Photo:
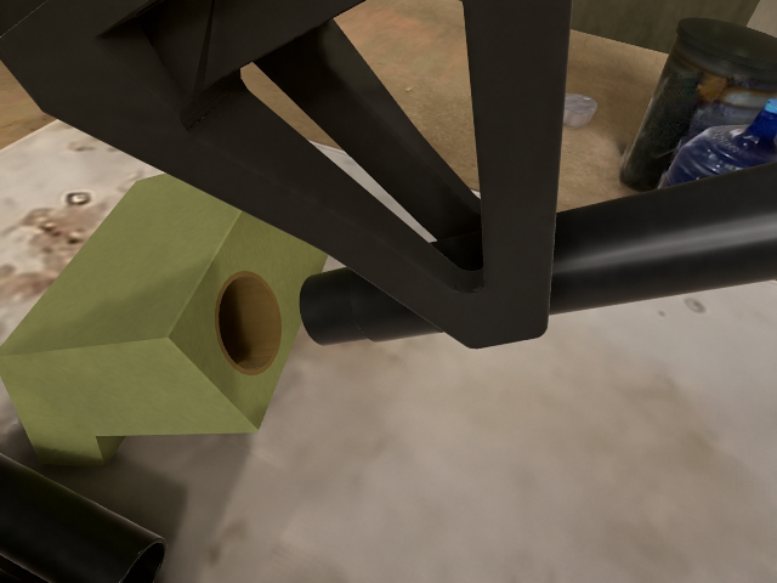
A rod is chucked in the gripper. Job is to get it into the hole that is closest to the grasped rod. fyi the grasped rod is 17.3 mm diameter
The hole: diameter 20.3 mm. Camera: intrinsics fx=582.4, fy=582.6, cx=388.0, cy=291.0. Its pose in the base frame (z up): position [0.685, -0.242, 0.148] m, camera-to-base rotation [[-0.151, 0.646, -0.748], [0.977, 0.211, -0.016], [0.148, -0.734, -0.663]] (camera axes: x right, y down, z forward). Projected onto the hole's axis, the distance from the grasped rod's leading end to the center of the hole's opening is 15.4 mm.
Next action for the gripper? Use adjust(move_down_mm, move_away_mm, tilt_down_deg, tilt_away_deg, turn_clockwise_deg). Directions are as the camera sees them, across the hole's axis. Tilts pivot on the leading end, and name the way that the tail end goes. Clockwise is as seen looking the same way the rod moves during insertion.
adjust(0.9, -3.8, 4, 2, 0)

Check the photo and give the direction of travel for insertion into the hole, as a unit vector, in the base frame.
[-0.09, -0.87, -0.49]

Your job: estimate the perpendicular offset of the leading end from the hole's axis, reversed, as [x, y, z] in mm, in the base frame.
[3.5, -1.2, 1.4]

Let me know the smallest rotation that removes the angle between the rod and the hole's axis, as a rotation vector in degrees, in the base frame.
[-4, 1, 0]

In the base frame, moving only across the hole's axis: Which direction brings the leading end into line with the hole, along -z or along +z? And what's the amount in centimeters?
0.14 cm +z

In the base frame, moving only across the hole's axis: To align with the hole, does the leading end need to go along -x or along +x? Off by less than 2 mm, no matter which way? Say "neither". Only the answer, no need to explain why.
+x

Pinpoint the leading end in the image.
(320, 310)

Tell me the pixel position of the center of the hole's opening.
(250, 322)

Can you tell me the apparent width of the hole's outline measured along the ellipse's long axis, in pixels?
94

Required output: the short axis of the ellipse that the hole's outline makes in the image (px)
59

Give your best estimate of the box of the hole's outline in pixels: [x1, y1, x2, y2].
[218, 276, 278, 369]

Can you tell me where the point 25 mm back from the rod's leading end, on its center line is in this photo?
(427, 289)

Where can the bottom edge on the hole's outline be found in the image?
(256, 369)

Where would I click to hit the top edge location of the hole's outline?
(245, 275)

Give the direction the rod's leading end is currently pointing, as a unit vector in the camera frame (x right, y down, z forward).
[-0.88, 0.18, 0.44]

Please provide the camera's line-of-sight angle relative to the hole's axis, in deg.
52

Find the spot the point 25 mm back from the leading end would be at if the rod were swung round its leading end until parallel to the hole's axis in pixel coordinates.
(430, 296)

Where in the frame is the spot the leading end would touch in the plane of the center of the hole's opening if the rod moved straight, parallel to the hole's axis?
(261, 317)
